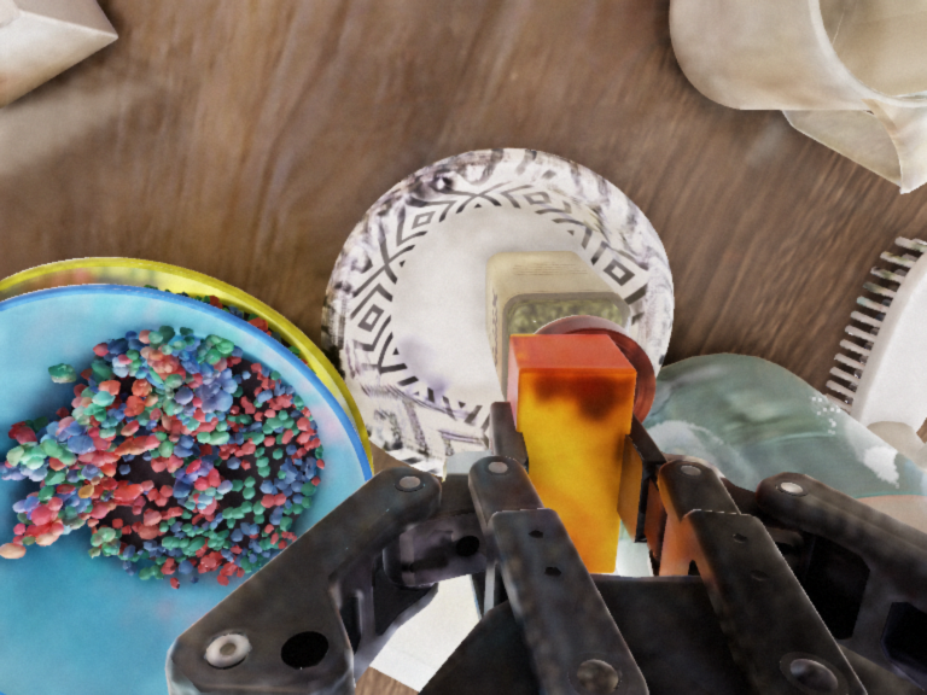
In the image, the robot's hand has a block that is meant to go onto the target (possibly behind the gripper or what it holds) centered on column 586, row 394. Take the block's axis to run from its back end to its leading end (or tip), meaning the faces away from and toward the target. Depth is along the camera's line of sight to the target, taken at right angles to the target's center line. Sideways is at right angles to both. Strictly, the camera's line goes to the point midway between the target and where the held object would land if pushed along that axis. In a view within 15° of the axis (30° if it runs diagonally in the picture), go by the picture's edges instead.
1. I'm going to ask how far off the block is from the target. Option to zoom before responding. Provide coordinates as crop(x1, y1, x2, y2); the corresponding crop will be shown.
crop(290, 170, 710, 590)
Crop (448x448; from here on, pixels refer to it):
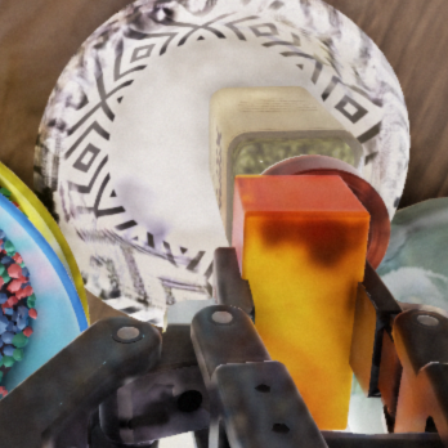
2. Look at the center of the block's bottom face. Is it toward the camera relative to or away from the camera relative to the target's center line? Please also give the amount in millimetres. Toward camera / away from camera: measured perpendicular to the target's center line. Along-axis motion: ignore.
away, 0.9 mm
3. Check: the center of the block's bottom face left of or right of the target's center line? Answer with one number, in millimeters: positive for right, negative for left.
-13.4
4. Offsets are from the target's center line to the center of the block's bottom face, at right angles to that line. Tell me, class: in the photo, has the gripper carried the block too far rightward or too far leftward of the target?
It has carried it too far leftward.
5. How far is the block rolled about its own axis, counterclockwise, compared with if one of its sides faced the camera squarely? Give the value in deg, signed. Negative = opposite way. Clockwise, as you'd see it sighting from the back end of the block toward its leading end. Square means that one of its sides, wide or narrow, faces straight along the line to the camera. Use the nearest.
-20
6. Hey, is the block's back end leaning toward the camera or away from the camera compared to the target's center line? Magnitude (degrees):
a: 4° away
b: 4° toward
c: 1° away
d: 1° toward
b
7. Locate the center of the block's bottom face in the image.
(281, 274)
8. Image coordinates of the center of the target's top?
(316, 239)
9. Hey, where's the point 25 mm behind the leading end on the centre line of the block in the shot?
(296, 320)
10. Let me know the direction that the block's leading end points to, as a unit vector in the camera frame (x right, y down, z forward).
[-0.01, -0.32, 0.95]
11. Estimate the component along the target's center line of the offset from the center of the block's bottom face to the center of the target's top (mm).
8.2 mm
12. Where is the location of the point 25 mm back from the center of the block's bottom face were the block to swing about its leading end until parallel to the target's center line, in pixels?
(300, 325)
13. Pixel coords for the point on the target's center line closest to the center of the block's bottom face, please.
(324, 252)
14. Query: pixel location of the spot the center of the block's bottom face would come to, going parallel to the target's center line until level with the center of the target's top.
(275, 260)
